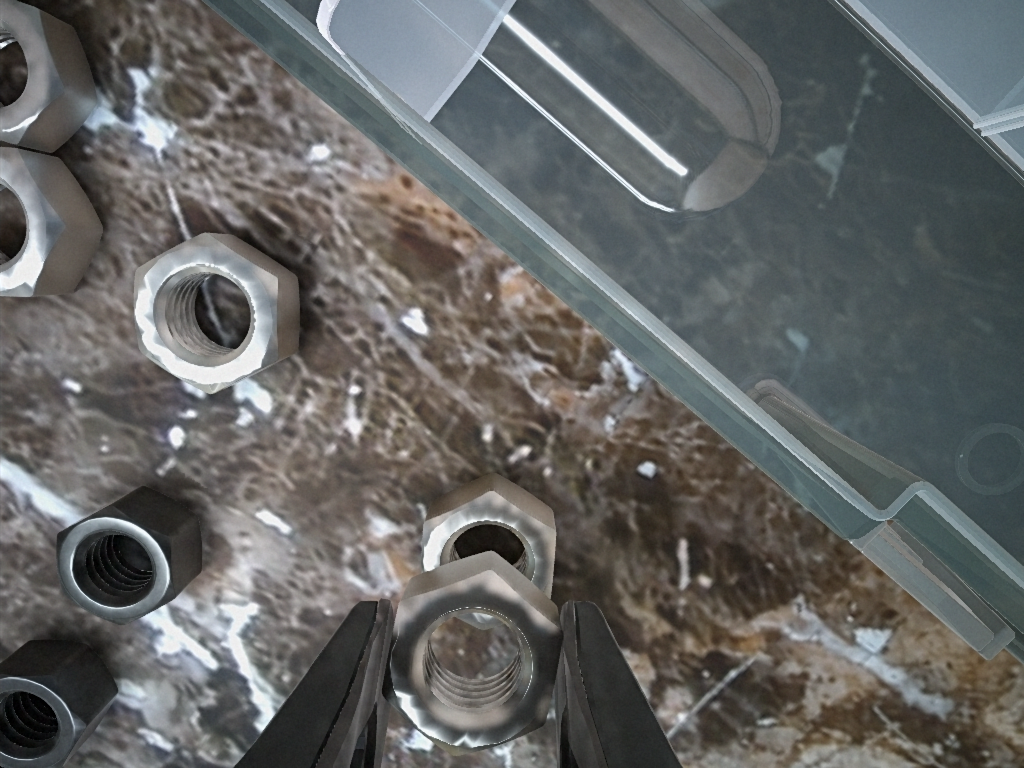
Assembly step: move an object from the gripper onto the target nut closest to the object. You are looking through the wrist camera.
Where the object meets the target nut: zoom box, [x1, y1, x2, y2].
[320, 428, 660, 768]
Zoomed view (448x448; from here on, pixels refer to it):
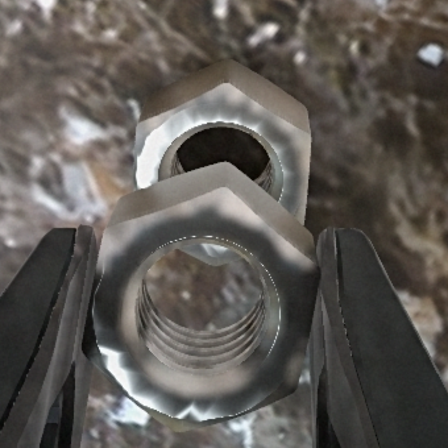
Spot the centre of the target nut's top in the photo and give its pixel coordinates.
(220, 180)
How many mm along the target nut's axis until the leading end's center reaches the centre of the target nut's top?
13.6 mm
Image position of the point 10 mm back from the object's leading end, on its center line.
(201, 305)
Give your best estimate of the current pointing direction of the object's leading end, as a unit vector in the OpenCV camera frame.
[-0.02, -0.02, 1.00]
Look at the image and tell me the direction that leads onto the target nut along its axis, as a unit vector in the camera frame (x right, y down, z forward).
[0.01, -0.19, 0.98]
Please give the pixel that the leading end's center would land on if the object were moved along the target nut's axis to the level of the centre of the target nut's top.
(211, 211)
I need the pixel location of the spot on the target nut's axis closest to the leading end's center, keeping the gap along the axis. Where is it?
(215, 233)
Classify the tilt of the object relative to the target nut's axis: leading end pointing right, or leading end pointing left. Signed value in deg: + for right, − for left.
-0.2
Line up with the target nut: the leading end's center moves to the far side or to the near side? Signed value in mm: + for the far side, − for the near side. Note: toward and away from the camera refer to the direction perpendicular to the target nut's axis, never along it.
-4.7
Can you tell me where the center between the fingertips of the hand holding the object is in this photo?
(203, 277)
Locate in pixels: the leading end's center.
(205, 268)
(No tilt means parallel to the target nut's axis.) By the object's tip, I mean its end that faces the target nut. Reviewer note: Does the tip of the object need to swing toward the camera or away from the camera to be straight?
The tip needs to swing 9.9° toward the camera.
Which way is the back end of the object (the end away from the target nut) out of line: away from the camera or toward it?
Toward it
